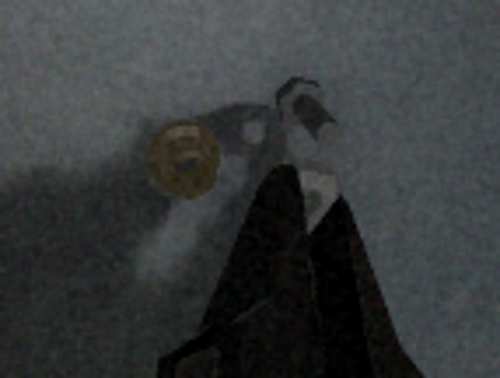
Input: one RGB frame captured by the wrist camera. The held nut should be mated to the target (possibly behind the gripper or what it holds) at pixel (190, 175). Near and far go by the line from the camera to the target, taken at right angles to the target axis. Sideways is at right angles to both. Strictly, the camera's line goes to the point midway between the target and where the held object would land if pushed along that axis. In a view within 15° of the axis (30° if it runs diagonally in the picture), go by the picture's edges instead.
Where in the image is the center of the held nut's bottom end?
(296, 187)

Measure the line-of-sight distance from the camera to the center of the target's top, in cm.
13.0 cm

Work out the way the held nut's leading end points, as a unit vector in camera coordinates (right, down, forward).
[-0.31, -0.41, 0.86]

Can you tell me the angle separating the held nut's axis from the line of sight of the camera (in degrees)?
36

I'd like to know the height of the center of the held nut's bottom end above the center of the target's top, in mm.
12.3

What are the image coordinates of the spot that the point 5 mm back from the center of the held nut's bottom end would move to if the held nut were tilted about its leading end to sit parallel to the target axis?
(305, 201)

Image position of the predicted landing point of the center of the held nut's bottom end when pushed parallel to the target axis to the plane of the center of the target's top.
(277, 158)
